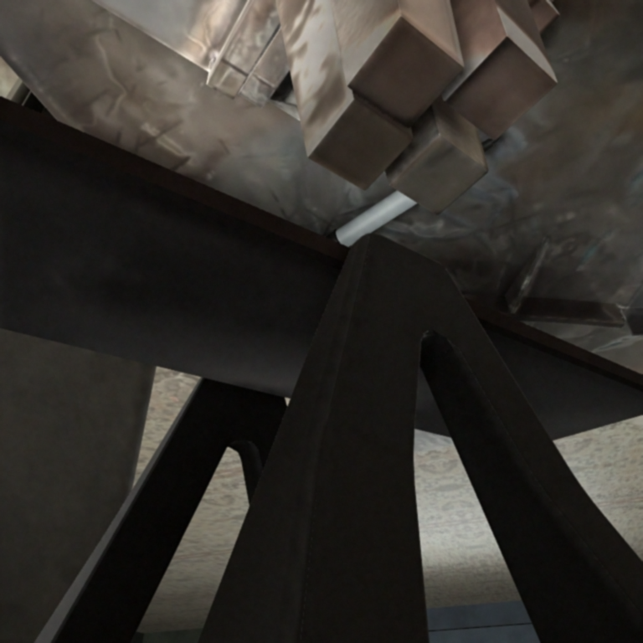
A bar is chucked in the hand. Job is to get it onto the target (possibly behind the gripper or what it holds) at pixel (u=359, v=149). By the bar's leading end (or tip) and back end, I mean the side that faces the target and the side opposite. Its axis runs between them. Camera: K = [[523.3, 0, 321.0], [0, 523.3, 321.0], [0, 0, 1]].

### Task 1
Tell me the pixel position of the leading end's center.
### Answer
(314, 328)

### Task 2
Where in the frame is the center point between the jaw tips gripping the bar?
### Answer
(308, 319)

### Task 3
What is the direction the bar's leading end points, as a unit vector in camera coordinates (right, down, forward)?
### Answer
[-0.01, -0.87, 0.50]

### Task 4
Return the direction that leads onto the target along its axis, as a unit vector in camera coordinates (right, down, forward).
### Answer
[-0.03, -0.79, 0.61]

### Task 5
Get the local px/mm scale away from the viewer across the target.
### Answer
4.1

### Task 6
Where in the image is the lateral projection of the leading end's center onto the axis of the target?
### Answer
(378, 310)

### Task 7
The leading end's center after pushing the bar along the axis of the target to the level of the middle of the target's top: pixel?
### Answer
(311, 168)

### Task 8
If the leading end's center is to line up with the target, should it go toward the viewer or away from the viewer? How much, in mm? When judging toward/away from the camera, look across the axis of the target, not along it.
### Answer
3.6 mm toward

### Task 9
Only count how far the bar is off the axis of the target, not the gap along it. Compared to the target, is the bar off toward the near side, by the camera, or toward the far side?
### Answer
Toward the far side, 3.6 mm.

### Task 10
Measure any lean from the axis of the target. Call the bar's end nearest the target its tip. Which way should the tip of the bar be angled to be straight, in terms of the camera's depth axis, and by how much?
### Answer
Away from the camera, 8°

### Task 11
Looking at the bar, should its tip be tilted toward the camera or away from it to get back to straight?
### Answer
away

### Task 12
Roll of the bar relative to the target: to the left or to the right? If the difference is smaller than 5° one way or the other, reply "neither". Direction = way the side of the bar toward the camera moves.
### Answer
neither

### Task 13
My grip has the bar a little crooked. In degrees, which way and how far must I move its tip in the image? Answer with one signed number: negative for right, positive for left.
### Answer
2°

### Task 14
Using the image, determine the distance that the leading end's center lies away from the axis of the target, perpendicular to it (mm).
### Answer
11.3
